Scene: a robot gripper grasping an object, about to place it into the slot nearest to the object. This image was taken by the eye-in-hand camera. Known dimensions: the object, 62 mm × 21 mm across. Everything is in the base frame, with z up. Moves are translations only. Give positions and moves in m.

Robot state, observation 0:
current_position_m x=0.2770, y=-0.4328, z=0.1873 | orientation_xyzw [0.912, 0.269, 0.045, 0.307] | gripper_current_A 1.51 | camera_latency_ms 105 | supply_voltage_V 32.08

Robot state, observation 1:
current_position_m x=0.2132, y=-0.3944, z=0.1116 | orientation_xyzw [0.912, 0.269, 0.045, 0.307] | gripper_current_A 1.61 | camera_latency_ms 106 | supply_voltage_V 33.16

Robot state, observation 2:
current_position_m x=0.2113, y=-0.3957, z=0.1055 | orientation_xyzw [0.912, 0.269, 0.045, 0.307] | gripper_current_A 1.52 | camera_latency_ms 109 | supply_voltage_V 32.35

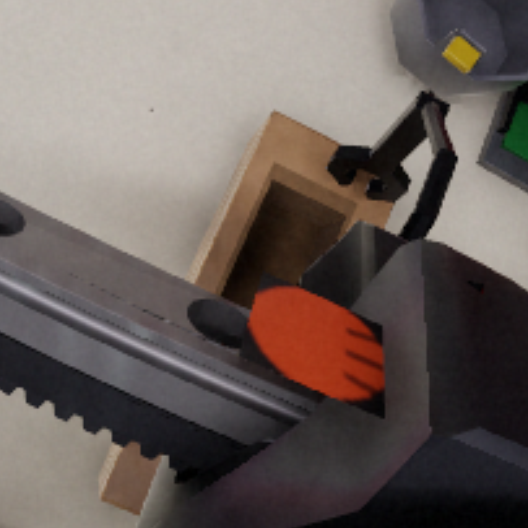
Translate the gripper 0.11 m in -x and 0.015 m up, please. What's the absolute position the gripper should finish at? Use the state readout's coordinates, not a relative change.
x=0.1013, y=-0.3957, z=0.1205

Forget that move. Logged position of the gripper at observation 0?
x=0.2770, y=-0.4328, z=0.1873
